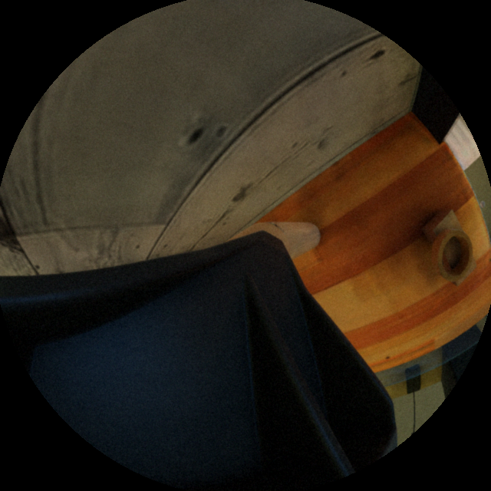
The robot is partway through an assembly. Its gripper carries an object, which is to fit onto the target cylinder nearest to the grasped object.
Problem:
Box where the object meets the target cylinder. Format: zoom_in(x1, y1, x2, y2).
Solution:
zoom_in(220, 200, 330, 310)
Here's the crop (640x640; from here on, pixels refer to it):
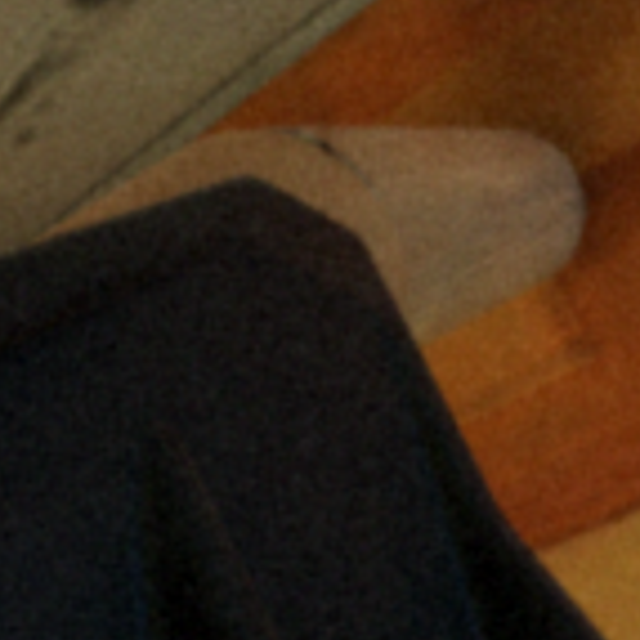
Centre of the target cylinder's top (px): (268, 268)
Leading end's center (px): (260, 274)
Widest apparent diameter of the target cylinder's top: 281 px
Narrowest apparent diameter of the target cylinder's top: 240 px
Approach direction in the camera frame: [0.59, -0.11, 0.80]
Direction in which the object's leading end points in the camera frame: [0.42, -0.34, 0.84]
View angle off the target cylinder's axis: 30 degrees
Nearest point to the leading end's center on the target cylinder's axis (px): (231, 277)
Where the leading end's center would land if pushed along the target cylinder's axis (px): (296, 265)
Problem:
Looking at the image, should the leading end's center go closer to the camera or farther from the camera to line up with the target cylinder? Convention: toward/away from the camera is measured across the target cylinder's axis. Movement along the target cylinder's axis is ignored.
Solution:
Farther
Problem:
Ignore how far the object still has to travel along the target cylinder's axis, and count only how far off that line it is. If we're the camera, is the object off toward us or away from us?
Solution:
toward us
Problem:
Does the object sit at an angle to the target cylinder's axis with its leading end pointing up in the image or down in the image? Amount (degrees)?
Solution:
Up, 15 degrees
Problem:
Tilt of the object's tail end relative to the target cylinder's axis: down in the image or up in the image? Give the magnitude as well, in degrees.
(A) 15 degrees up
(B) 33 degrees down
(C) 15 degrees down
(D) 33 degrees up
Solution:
C
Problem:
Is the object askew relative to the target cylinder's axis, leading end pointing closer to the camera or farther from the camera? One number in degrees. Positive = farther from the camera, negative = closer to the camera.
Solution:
7
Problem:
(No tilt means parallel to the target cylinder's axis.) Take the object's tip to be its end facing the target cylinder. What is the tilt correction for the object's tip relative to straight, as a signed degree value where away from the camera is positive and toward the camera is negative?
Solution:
-7°
